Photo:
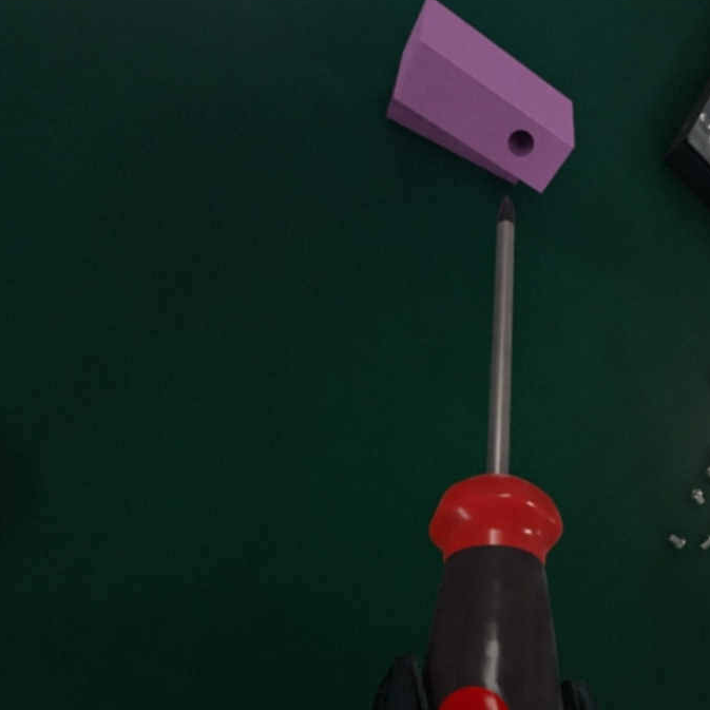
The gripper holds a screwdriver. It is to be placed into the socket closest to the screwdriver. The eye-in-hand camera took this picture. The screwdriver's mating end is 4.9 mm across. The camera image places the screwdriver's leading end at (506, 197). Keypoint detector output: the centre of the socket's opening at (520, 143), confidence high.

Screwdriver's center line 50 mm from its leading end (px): (501, 318)
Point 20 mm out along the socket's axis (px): (520, 180)
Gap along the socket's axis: 28.6 mm
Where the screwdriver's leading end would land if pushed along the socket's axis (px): (508, 143)
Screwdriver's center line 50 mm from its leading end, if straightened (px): (501, 316)

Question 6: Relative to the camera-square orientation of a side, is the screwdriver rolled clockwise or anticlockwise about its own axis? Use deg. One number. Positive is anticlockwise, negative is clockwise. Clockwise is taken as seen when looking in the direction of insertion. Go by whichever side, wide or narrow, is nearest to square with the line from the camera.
-30

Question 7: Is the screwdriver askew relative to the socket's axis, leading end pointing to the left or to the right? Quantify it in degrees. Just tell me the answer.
0 deg

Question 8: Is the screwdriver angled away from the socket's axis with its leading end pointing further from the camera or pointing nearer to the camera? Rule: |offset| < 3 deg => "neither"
neither

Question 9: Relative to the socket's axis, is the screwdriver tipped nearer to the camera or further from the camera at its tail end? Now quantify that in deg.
Further, 1 deg
